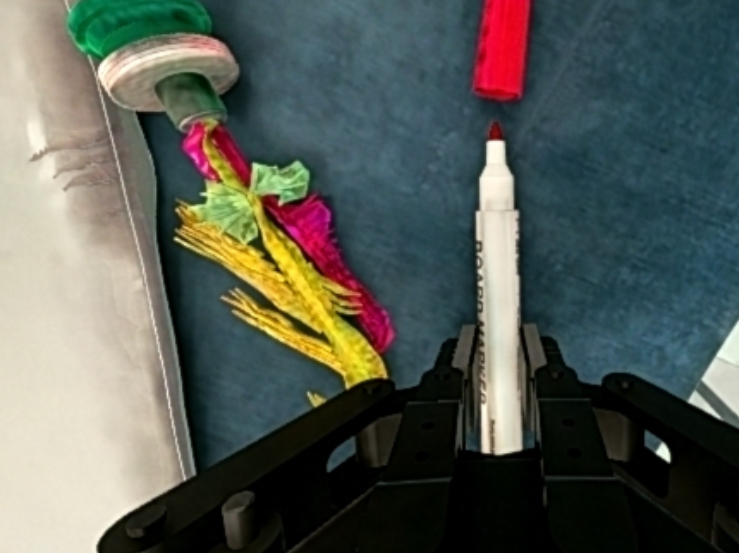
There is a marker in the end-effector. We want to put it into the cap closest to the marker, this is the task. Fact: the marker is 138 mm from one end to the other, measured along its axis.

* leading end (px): x=495, y=122
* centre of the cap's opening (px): x=497, y=94
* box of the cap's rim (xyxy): [479, 89, 515, 98]
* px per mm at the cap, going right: 2.8
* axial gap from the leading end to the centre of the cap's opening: 9.3 mm
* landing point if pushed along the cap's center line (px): x=498, y=95
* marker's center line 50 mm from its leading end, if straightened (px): x=479, y=256
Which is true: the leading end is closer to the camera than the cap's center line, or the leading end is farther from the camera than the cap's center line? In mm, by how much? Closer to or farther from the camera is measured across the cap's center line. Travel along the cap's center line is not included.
Hard to tell from this view: somewhere between 2.0 mm closer and 11.0 mm farther. A closer look or another angle would help.
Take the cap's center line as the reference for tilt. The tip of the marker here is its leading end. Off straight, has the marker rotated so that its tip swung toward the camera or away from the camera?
Away from the camera
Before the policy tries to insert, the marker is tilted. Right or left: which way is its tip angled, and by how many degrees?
Left, 8 degrees
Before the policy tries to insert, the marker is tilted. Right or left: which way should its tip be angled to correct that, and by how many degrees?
Right, 8 degrees
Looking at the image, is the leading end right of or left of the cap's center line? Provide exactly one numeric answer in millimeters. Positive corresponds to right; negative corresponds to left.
+0.5
